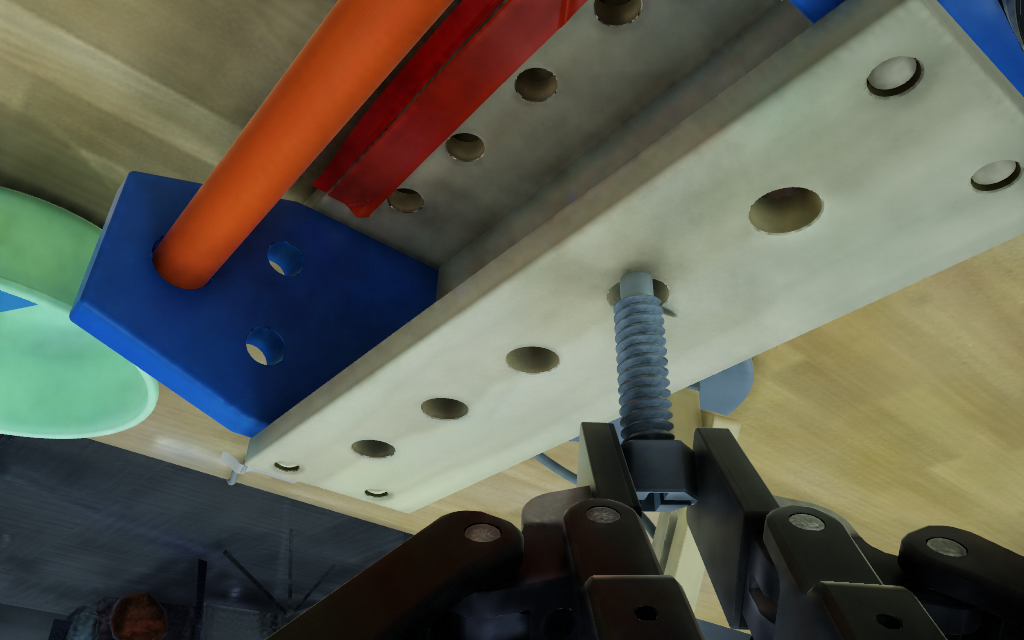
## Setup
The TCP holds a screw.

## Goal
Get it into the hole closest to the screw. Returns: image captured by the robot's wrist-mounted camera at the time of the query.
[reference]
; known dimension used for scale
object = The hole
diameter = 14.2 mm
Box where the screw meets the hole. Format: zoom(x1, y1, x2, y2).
zoom(480, 180, 790, 490)
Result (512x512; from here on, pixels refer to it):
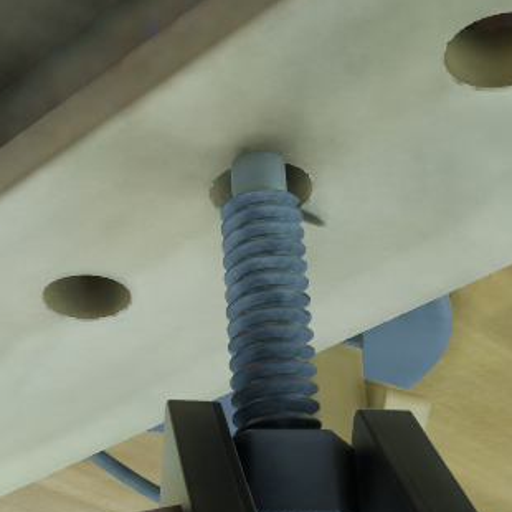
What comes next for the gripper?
Swing the screw's rear end 7.2° to the near side, pivoting on its leading end. Move the screw 9.2 mm to the far side. Then push it straight in.
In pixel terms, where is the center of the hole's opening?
[262, 191]
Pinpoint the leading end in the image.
[257, 161]
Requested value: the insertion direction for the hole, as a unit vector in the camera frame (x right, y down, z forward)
[0.03, -0.84, 0.55]
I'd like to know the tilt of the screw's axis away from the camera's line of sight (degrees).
61.2
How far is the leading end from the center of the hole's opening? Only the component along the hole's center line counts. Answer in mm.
1.2 mm
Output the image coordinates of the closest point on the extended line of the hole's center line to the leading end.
[262, 198]
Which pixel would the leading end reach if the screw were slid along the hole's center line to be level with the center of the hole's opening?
[256, 154]
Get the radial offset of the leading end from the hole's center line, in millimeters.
9.2
